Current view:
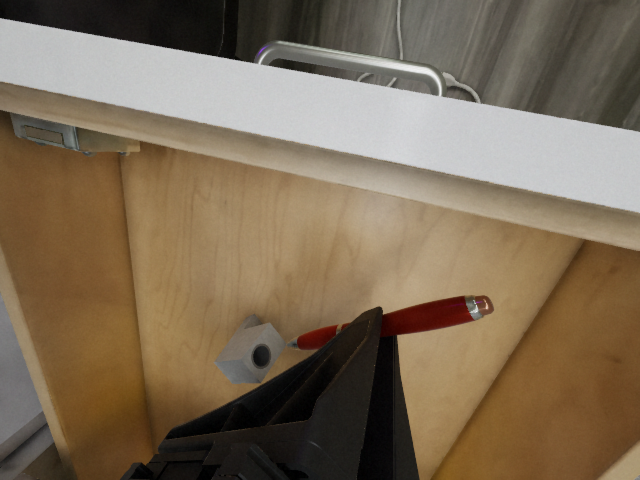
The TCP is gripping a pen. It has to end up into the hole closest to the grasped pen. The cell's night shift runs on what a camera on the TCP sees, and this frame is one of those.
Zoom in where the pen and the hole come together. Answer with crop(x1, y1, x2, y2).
crop(230, 290, 330, 390)
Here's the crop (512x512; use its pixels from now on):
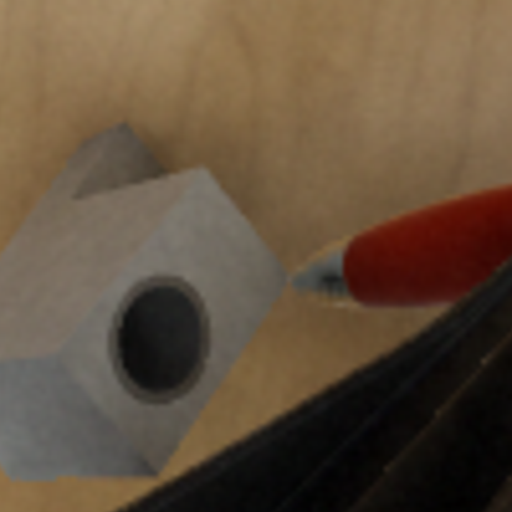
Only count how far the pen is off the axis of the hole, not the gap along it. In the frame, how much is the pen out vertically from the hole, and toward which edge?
4.7 mm, toward the top edge
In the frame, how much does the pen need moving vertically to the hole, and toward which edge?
4.7 mm, toward the bottom edge
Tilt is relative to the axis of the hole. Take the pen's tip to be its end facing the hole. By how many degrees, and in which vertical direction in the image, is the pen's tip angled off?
1.6° down
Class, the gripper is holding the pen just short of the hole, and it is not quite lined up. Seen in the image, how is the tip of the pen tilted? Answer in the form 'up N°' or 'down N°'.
down 1.6°
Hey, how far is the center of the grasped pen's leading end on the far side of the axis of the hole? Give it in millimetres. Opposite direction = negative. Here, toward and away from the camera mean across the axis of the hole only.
+17.9
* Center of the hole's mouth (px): (161, 338)
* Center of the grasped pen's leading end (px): (301, 282)
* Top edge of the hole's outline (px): (160, 285)
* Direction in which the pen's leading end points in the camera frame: [-0.71, 0.38, 0.59]
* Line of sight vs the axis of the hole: 33.1°
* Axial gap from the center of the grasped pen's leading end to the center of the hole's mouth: 9.2 mm
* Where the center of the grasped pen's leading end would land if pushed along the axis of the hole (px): (262, 288)
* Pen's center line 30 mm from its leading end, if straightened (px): (444, 260)
